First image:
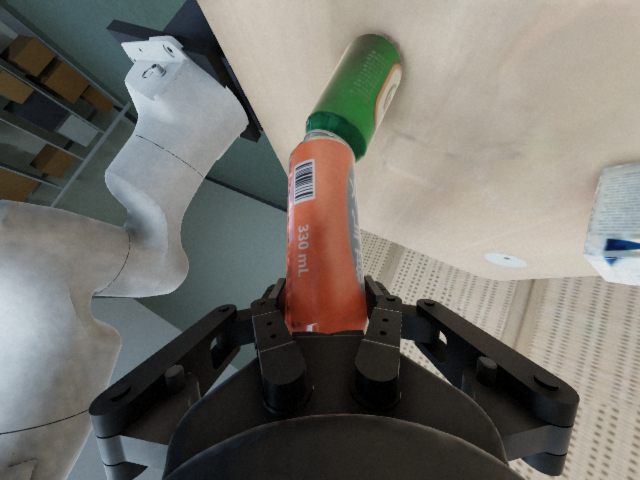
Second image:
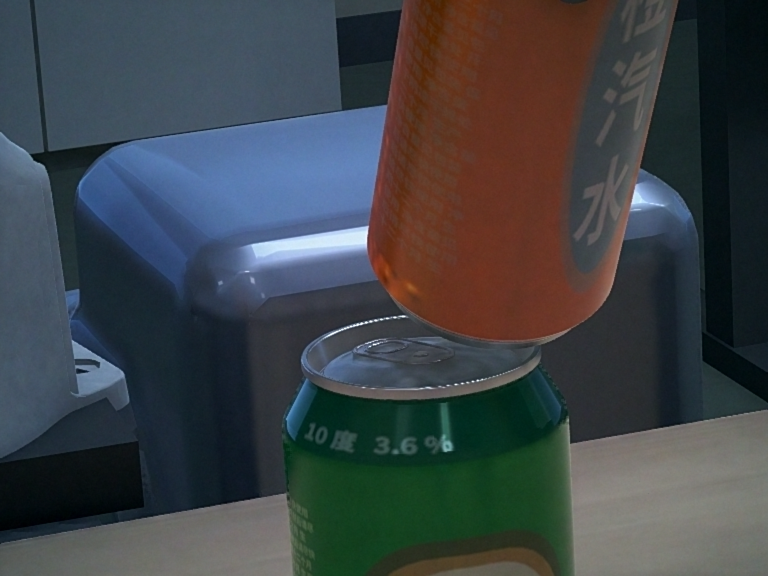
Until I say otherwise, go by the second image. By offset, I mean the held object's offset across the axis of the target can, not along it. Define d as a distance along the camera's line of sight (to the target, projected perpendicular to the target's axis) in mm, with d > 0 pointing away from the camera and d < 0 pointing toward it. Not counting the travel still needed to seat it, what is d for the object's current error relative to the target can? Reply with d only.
3.9
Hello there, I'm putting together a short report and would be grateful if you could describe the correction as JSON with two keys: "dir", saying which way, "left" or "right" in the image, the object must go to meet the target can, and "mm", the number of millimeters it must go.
{"dir": "left", "mm": 15.9}
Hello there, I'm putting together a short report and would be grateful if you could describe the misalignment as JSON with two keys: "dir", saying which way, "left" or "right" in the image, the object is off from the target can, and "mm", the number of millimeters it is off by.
{"dir": "right", "mm": 15.9}
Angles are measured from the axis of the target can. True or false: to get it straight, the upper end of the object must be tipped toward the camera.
False
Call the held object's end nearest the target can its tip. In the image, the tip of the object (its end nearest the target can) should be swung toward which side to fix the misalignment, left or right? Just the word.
right
